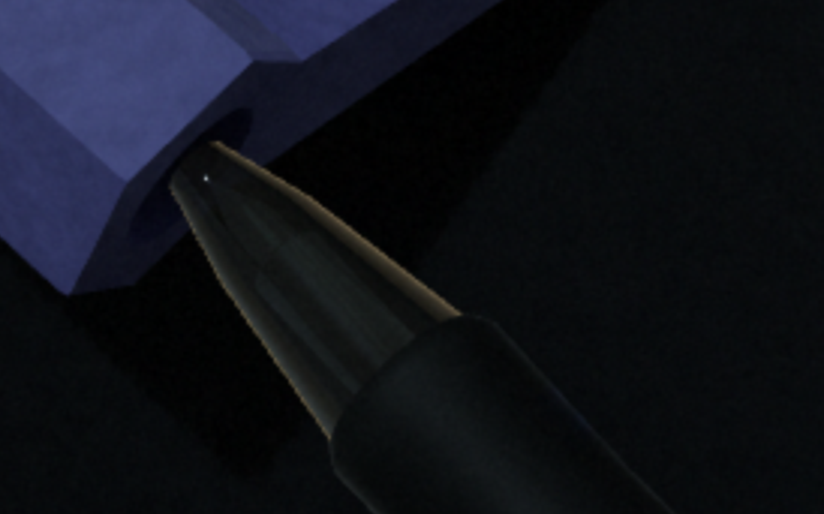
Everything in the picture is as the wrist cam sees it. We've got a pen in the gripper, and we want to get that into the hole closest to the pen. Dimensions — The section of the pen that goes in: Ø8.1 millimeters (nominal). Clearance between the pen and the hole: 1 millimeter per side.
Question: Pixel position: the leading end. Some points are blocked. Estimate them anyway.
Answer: [195, 166]
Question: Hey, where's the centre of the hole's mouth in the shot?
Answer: [190, 177]
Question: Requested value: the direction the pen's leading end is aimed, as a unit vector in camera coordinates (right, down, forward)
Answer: [-0.61, -0.65, 0.45]
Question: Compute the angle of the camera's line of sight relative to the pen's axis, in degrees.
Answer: 67°
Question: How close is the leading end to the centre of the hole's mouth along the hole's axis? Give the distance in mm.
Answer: 1.1 mm
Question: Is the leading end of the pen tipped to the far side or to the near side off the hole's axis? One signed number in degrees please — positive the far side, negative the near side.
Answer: +9
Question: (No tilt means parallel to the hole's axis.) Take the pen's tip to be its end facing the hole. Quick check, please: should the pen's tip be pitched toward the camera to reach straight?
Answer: Yes
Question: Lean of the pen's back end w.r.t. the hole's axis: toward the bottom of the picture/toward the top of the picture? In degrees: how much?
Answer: Down, 4°
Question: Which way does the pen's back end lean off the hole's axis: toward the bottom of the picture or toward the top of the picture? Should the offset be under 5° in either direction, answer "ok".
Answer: ok
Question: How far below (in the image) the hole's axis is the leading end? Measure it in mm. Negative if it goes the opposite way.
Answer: -0.6
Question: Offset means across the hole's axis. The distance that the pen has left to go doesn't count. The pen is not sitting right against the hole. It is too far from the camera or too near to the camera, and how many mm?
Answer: Too near to the camera, by 4.8 mm.
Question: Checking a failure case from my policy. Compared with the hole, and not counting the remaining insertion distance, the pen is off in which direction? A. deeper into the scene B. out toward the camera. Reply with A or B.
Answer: B
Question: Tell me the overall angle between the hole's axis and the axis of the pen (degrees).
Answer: 10°
